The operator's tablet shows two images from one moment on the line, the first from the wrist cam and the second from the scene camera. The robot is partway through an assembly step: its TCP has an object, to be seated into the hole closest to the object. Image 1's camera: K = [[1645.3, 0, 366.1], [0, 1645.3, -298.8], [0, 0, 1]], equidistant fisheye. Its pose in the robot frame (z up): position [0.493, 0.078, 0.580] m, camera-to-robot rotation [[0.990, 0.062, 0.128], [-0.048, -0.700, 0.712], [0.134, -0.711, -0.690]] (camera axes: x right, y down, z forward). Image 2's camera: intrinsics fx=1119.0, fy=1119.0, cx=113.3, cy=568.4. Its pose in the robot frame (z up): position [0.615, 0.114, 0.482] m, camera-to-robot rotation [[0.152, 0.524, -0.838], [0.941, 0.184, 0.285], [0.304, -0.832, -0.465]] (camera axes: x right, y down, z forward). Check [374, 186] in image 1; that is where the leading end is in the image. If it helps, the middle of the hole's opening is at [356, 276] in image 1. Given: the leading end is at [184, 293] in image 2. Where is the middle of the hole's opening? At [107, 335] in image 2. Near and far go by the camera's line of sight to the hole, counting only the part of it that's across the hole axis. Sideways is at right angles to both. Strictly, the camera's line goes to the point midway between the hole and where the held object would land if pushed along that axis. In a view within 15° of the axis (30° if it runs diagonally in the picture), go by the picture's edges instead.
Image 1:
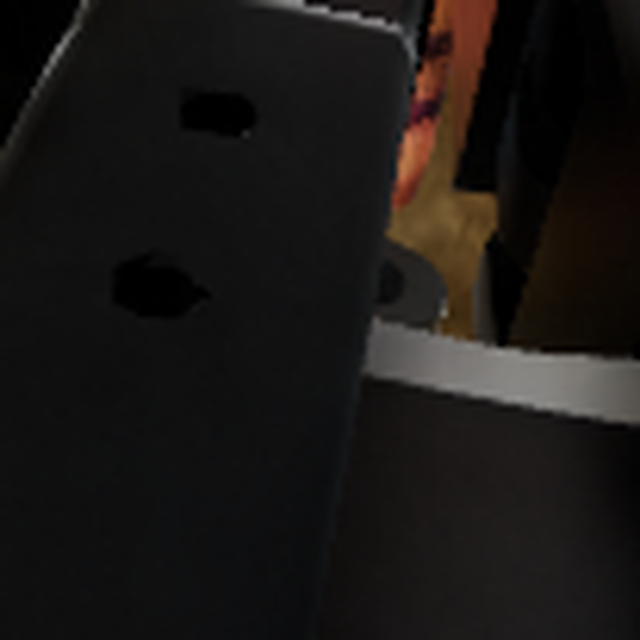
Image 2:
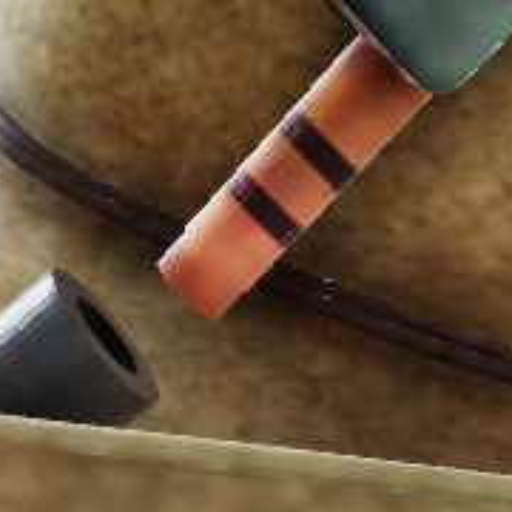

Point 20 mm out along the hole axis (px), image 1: [401, 72]
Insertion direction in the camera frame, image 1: [-0.19, 0.96, 0.20]
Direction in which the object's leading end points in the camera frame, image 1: [-0.18, 0.92, 0.34]
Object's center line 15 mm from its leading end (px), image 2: [300, 169]
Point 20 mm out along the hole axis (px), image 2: [276, 197]
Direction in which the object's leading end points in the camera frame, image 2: [-0.66, 0.65, 0.38]
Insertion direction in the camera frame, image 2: [-0.76, 0.56, 0.33]
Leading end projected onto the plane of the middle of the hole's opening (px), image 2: [118, 347]
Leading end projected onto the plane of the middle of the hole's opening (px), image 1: [357, 267]

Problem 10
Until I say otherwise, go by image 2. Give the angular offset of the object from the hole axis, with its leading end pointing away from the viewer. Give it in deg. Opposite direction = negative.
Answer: 2

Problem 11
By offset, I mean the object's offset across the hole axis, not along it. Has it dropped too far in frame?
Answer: Yes

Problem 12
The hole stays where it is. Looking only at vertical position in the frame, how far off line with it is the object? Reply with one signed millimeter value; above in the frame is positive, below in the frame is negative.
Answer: -1.6 mm

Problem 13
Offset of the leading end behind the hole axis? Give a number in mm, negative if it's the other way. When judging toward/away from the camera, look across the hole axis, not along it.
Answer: 0.3

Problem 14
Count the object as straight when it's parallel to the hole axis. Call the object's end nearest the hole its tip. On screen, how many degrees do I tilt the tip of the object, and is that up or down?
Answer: 8°, up
